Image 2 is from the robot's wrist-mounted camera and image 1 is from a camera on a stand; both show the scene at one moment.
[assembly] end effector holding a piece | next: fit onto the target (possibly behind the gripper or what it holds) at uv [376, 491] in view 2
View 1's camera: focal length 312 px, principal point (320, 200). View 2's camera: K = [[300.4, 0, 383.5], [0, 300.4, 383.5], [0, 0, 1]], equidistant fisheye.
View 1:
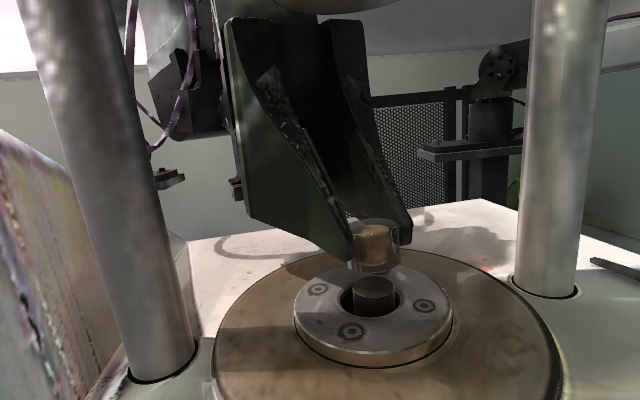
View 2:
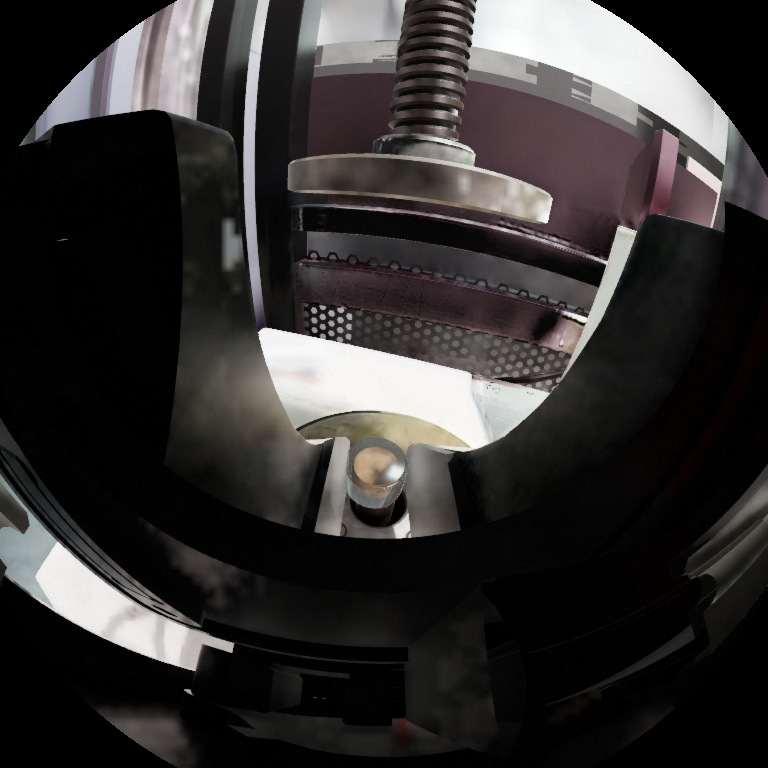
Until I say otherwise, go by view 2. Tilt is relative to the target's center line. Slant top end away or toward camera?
away
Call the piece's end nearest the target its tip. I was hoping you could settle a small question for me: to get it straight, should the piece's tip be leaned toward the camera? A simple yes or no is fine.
Yes
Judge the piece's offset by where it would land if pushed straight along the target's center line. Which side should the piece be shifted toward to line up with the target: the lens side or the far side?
the far side
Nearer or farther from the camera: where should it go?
farther
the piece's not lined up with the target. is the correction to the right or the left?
to the right
